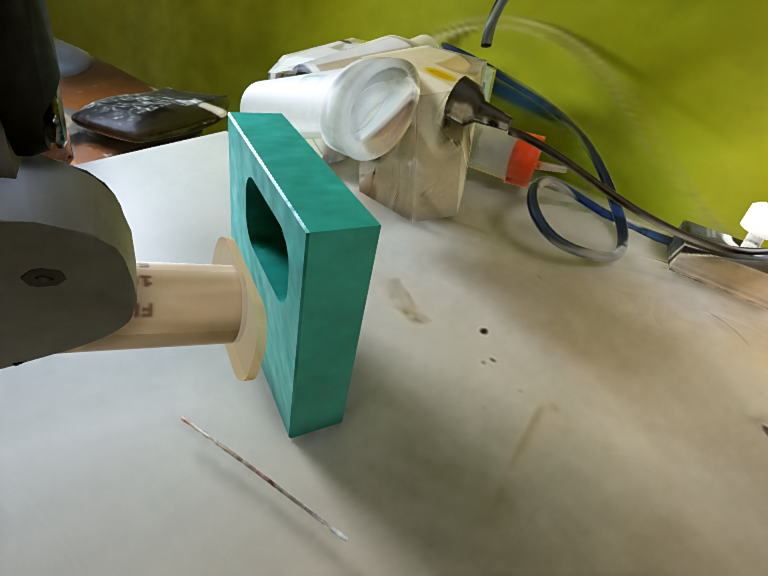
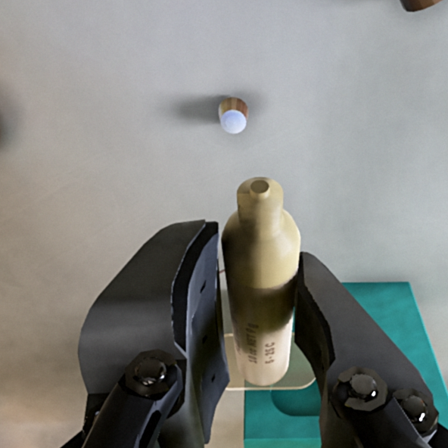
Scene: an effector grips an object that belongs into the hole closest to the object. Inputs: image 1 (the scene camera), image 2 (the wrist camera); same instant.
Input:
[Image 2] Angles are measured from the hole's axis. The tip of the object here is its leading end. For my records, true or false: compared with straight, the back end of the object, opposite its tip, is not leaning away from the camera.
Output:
True
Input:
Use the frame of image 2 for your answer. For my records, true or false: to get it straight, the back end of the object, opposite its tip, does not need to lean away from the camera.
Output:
False
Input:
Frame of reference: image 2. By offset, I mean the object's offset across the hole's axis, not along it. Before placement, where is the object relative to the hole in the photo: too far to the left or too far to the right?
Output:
It's too far to the left.
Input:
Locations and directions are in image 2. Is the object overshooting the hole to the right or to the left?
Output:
left
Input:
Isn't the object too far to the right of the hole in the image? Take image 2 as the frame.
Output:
No
